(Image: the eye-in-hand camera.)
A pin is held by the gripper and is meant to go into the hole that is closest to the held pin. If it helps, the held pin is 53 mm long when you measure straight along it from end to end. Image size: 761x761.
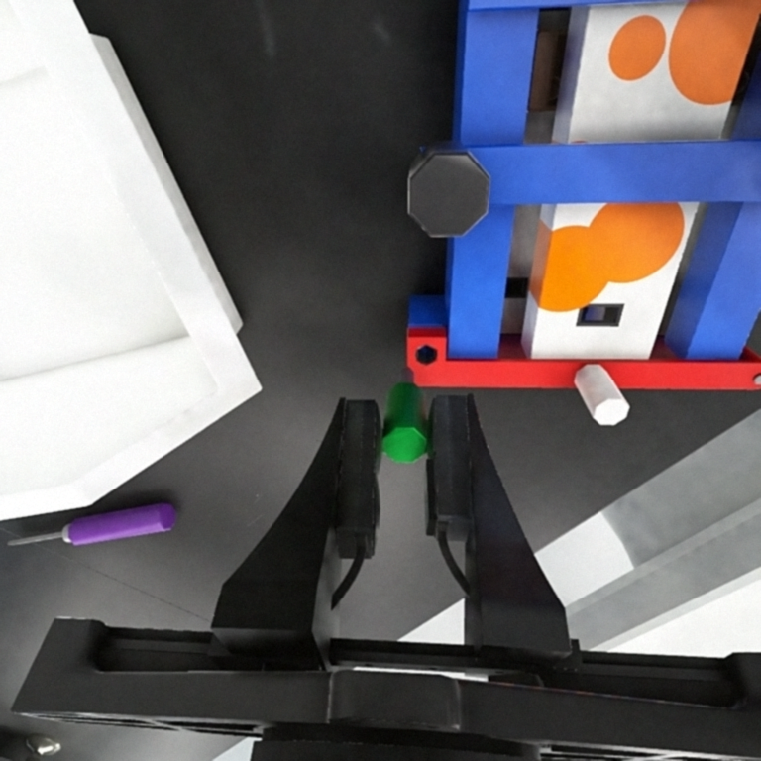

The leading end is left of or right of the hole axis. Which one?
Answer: left
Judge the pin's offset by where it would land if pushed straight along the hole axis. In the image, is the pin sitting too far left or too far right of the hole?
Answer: Left
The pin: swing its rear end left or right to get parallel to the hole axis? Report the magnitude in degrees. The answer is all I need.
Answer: 0 degrees
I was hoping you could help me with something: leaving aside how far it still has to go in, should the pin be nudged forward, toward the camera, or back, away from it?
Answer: forward
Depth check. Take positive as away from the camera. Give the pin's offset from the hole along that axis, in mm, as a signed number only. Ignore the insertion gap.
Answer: +3
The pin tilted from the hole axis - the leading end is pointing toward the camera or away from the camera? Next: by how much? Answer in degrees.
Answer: 4 degrees away
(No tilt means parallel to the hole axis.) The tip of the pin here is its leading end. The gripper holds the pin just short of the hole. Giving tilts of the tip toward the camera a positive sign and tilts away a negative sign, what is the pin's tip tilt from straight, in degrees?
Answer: -4°
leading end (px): (407, 368)
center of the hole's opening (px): (426, 354)
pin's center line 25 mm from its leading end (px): (406, 399)
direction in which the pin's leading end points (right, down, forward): [0.07, -0.48, 0.88]
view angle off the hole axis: 29 degrees
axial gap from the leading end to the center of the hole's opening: 0.006 m
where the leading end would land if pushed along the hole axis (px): (407, 361)
